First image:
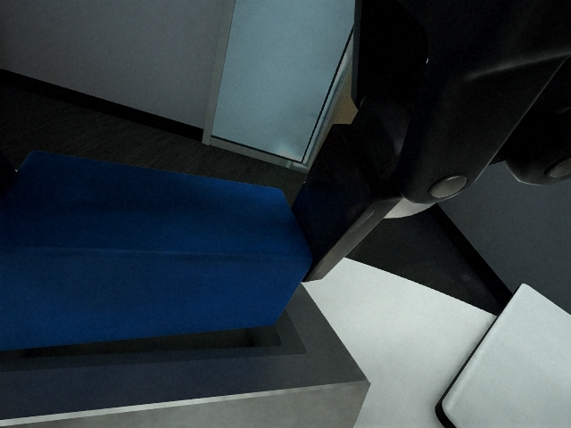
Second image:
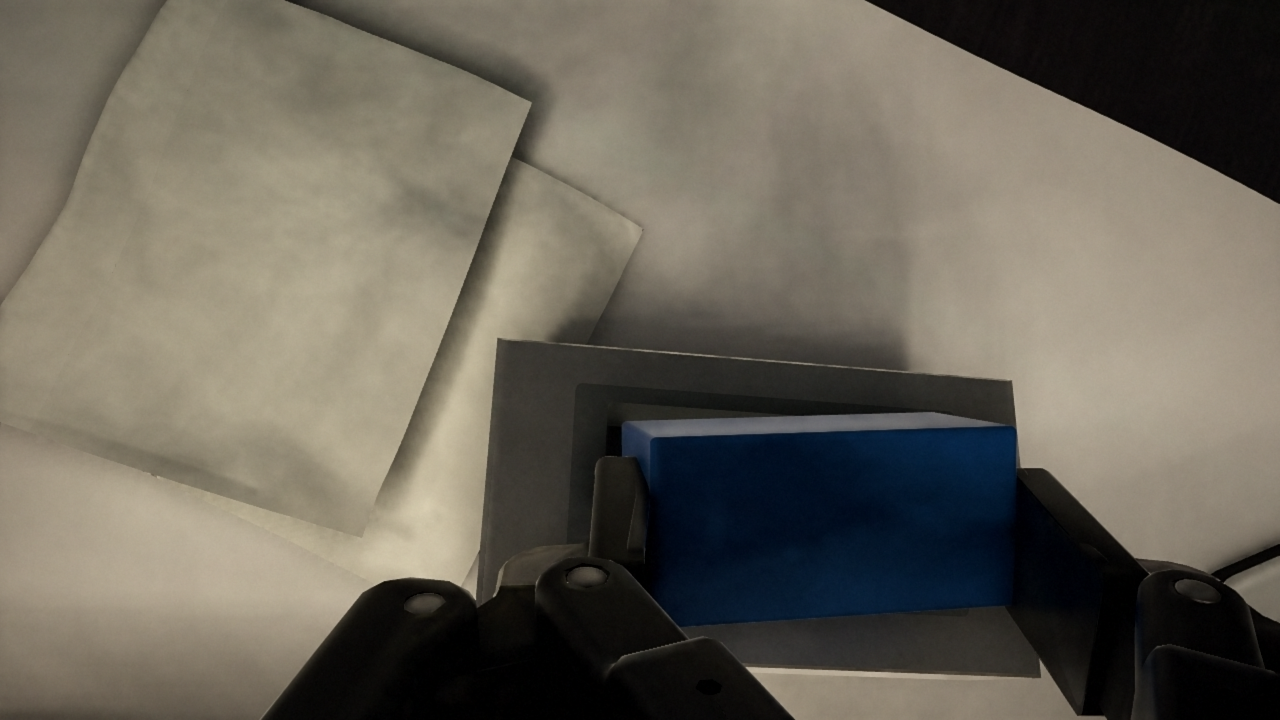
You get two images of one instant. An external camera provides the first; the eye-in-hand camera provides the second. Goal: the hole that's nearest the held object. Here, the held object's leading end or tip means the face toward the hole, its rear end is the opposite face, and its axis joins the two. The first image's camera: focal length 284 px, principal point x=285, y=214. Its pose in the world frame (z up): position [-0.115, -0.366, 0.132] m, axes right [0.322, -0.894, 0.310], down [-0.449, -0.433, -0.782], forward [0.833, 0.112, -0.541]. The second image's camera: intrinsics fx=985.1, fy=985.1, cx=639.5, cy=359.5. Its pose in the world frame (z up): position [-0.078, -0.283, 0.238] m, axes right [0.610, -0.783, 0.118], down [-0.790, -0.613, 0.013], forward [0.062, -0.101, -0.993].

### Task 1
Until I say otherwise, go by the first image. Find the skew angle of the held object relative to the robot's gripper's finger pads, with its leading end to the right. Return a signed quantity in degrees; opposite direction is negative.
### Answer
-9

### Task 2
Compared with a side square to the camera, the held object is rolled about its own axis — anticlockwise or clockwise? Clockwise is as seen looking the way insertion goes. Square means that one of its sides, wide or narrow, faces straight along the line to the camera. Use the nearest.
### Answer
anticlockwise

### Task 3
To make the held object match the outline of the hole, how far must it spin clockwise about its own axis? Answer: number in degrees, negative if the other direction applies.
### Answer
+6

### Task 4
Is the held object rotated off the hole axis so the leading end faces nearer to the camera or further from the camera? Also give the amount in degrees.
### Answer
further, 21°

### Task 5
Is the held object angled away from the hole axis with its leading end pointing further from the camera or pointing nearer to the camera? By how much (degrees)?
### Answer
further, 21°

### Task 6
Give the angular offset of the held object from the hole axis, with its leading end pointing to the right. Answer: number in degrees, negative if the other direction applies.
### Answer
-2

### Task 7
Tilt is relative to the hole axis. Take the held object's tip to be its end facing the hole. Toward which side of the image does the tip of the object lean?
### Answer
Left
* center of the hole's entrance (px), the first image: x=160, y=307
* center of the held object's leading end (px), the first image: x=164, y=287
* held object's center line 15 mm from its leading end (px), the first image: x=172, y=249
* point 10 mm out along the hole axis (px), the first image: x=165, y=275
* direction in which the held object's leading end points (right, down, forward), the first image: [-0.37, 0.76, 0.54]
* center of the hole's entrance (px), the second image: x=771, y=499
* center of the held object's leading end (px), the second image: x=782, y=495
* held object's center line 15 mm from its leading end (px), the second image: x=810, y=510
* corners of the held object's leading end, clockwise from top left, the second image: x=620, y=420, x=934, y=411, x=934, y=564, x=622, y=582
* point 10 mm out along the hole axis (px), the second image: x=787, y=488
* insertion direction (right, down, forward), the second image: [-0.16, 0.32, 0.93]
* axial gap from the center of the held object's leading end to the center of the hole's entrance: 6.6 mm
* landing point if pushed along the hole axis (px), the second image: x=772, y=501
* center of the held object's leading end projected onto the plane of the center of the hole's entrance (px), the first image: x=161, y=308
